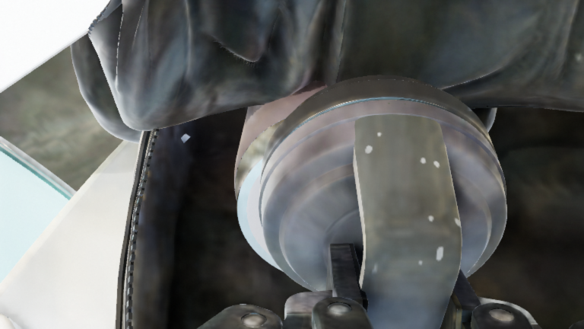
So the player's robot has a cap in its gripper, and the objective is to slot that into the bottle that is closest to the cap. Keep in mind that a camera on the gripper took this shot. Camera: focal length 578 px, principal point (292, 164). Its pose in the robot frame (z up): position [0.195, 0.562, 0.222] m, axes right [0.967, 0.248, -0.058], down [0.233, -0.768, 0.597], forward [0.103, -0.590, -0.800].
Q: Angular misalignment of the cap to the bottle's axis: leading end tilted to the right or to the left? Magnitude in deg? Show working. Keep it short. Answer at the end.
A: Leading end at (373, 161)
50 mm back along its center line: (388, 276)
If it were straight, that would be at (383, 267)
The difference has a component of 5.2 px to the right
At about 3.62 px/mm, that's 5.2 / 3.62 = 1.4 mm
Its rear end leans asin(1.4 / 50) = 2° that way, so its leading end points to the left
Answer: Left, 2 deg

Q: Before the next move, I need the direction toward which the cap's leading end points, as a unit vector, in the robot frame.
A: [-0.05, 0.06, -1.00]

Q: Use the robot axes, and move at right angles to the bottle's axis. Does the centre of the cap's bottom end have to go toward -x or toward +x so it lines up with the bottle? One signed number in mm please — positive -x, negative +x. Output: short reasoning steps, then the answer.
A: Move to the right ≈ -14.9 mm, along [0.94, 0.34, 0.00]
Move further from the camera ≈ 31.7 mm, along [0.34, -0.94, 0.00]
x: -14.9 × 0.94 + 31.7 × 0.34 = -3.2 mm
Answer: 3.2

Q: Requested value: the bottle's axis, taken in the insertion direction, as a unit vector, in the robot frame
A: [0.00, 0.00, -1.00]

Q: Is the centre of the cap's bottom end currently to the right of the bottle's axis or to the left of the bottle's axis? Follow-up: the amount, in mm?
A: Right, 14.9 mm

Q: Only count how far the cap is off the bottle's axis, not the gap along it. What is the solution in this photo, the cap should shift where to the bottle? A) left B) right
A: A

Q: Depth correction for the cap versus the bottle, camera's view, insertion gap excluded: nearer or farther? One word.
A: farther

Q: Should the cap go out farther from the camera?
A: Yes

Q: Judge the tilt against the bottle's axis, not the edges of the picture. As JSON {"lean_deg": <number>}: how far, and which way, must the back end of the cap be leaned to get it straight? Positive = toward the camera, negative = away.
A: {"lean_deg": 4}

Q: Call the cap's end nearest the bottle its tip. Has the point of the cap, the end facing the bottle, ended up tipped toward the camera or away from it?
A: Toward the camera
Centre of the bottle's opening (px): (335, 216)
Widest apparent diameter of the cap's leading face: 203 px
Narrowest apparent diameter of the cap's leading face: 153 px
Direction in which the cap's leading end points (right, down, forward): [0.02, -0.65, 0.76]
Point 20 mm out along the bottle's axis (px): (335, 252)
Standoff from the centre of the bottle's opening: 7.7 mm
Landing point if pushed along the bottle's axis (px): (372, 148)
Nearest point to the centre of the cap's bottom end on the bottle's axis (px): (335, 229)
